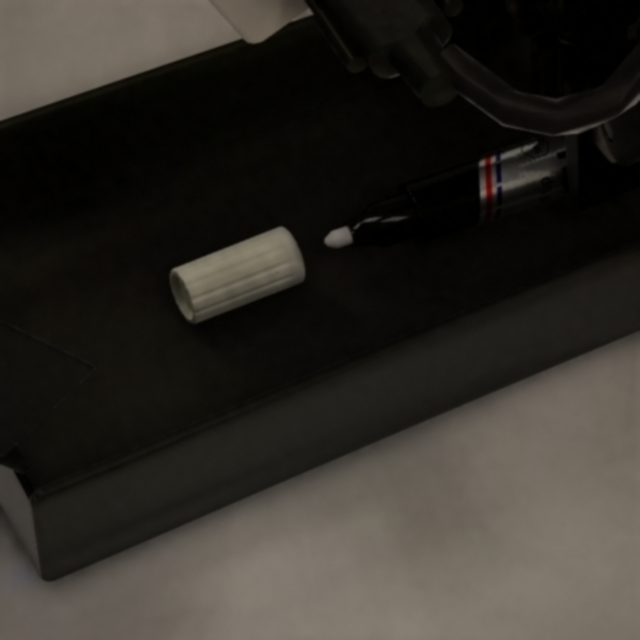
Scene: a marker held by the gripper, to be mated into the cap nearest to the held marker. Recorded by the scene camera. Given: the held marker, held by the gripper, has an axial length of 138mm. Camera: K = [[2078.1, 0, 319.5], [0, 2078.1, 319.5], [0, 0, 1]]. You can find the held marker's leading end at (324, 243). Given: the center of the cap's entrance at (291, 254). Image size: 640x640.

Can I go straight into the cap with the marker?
Not yet. Swing the marker's rear end 3° up in the image and 6° away from the camera, pivoting on its leading end. Then push it straight in.
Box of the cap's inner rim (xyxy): [279, 230, 303, 278]
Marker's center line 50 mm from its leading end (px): (521, 176)
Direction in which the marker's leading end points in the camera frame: [-0.92, 0.32, -0.22]
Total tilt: 7°
